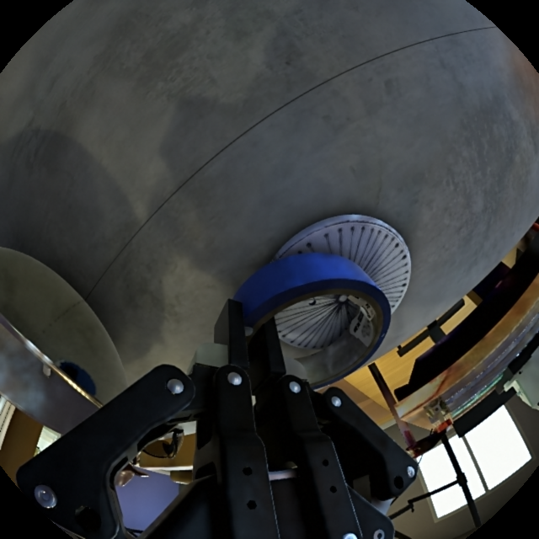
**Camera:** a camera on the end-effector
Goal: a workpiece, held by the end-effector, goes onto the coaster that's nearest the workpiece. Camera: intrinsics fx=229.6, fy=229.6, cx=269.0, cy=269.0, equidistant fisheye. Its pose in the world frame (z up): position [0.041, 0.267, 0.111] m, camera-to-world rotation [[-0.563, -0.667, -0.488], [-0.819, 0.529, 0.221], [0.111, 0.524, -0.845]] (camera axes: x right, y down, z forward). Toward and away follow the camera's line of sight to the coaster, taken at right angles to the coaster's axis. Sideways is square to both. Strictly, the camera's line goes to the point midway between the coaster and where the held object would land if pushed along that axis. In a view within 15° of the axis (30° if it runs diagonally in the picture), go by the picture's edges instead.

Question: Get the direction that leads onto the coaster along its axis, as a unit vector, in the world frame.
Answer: [0.00, 0.00, -1.00]
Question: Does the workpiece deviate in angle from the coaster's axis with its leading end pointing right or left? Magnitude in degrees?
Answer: Left, 3°
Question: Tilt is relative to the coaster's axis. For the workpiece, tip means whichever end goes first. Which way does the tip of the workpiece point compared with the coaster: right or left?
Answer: Left
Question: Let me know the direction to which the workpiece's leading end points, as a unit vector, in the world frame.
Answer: [0.01, 0.06, -1.00]
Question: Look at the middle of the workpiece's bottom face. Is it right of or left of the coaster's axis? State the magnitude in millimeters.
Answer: Left, 30 mm
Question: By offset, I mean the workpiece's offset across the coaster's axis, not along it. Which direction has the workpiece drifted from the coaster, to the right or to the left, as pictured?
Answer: It has drifted to the left.
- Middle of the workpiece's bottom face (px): (302, 320)
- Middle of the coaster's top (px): (344, 297)
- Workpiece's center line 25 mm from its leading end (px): (314, 351)
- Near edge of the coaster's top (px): (318, 227)
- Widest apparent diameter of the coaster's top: 161 px
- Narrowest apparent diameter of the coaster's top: 118 px
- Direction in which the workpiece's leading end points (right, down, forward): [-0.17, -0.50, 0.85]
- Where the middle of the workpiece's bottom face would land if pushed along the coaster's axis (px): (301, 316)
